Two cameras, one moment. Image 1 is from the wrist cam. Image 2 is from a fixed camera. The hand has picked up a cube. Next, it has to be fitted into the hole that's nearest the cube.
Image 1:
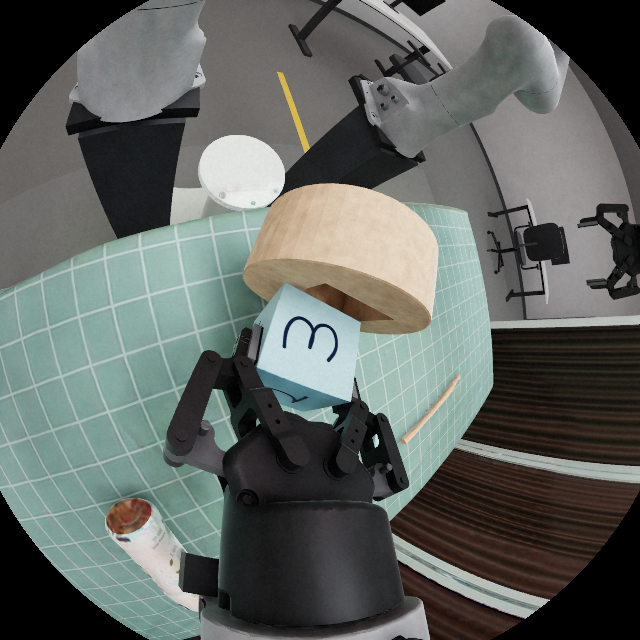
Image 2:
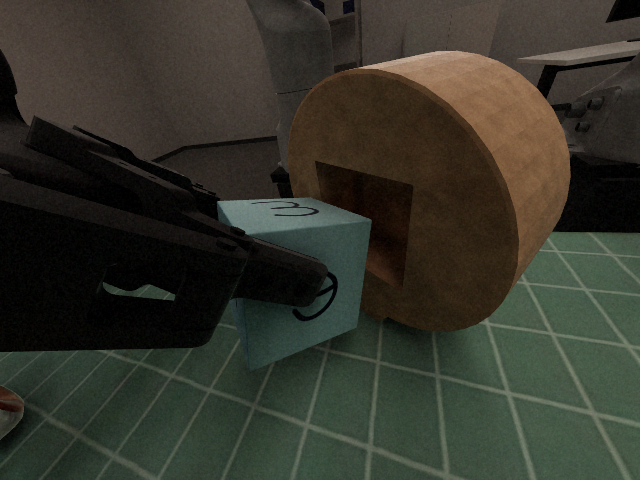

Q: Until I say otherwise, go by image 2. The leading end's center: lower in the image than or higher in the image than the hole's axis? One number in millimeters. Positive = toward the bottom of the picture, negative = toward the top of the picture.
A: 7.3
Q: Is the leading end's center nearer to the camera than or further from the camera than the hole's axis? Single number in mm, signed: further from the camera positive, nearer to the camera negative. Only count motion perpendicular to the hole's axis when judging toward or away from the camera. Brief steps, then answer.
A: Image 2: leading end at (331, 255), hole at (357, 225)
Image 1: leading end at (303, 321), hole at (334, 307)
Let g be the gap along the axis, d the offset away from image 2's camera, and s the offset downward in image 2
s ≈ 7.3 mm
In image 2 it looks 26.3 mm out along the axis: 0.82 g + 0.57 d - 0.02 s = 26.3
In image 1 it looks -22.2 mm across the axis (right is positive): -0.98 d + 0.2 s = -22.2
Solving: g = 15.5 mm, d = 24.1 mm
=> 24.1
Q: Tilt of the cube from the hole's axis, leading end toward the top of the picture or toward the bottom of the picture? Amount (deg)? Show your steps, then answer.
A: Leading end at (331, 255)
10 mm back along its center line: (319, 258)
If it were straight, that would be at (320, 263)
The difference has a component of 5.0 px toward the top of the picture
At about 1.49 px/mm, that's 5.0 / 1.49 = 3.4 mm
Its back end leans asin(3.4 / 10) = 20° that way, so its leading end points toward the bottom of the picture
=> down, 20°
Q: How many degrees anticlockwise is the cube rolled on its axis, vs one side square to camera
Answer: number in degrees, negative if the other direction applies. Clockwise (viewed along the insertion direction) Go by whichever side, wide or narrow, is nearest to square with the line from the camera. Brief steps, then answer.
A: Across its leading end, its midline runs from (328, 298) to (335, 206)
Square to the camera, that would run from (341, 306) to (321, 207)
So it's rolled about 29° clockwise
=> -29
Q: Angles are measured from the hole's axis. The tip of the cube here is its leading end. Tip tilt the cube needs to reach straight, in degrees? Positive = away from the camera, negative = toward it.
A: -8°
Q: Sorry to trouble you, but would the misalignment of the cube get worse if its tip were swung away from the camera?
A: Yes
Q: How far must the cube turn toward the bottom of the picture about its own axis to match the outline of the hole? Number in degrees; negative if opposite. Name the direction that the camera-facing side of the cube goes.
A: 8
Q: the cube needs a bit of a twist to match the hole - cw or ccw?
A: cw
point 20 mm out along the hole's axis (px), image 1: (328, 330)
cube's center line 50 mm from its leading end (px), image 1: (289, 375)
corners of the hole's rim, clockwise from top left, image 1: (279, 296), (325, 283), (394, 319), (339, 322)
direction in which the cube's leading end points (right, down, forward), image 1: [0.18, -0.82, 0.55]
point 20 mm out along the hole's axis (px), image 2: (333, 240)
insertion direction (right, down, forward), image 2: [0.77, -0.48, 0.42]
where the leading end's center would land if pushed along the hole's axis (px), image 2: (347, 245)
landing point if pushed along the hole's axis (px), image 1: (308, 304)
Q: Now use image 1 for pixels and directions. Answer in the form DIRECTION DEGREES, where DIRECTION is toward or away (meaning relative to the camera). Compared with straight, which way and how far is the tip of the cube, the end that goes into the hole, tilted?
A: away 21
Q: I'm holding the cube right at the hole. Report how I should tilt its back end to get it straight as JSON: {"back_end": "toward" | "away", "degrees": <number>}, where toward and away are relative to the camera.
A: {"back_end": "away", "degrees": 21}
